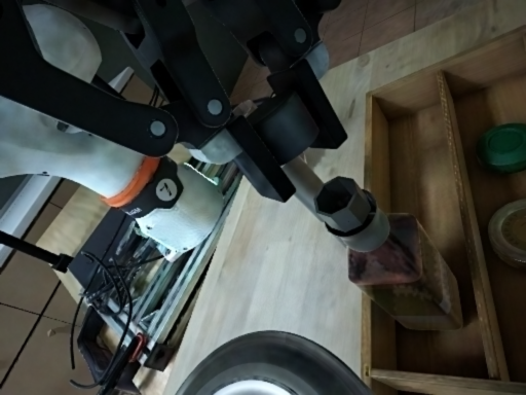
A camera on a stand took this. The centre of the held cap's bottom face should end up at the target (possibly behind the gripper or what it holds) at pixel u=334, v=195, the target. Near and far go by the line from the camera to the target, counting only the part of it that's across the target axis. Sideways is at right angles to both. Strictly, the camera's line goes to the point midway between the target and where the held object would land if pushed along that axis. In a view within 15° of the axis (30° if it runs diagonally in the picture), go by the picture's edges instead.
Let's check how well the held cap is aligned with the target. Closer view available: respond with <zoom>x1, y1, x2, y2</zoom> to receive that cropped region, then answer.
<zoom>220, 80, 410, 270</zoom>
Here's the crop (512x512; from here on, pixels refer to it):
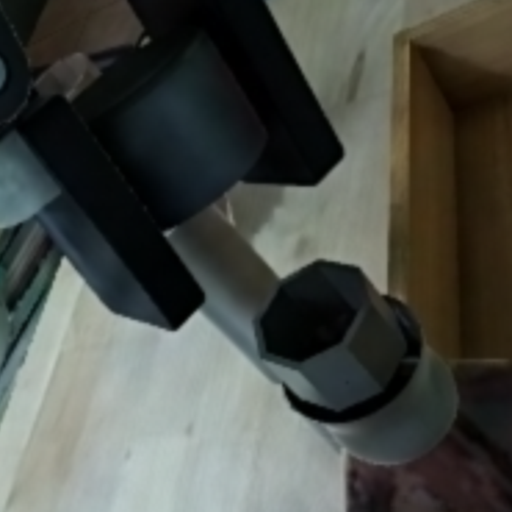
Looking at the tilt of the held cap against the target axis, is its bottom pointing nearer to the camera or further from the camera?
Nearer
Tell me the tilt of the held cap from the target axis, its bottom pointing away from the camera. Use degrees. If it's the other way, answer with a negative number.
-15
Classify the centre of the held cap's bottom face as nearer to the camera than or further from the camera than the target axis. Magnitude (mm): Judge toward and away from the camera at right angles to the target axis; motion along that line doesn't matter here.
Further, 5.9 mm
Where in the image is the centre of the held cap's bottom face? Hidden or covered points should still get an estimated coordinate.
(189, 181)
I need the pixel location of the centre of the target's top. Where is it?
(309, 312)
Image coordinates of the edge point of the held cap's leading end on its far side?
(170, 162)
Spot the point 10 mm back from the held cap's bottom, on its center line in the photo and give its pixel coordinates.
(152, 127)
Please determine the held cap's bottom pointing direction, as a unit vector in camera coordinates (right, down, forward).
[0.58, 0.72, 0.39]
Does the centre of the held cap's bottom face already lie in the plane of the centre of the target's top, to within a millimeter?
No
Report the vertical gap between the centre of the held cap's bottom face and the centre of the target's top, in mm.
31.6 mm
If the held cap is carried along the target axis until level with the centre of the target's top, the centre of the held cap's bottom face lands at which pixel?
(291, 295)
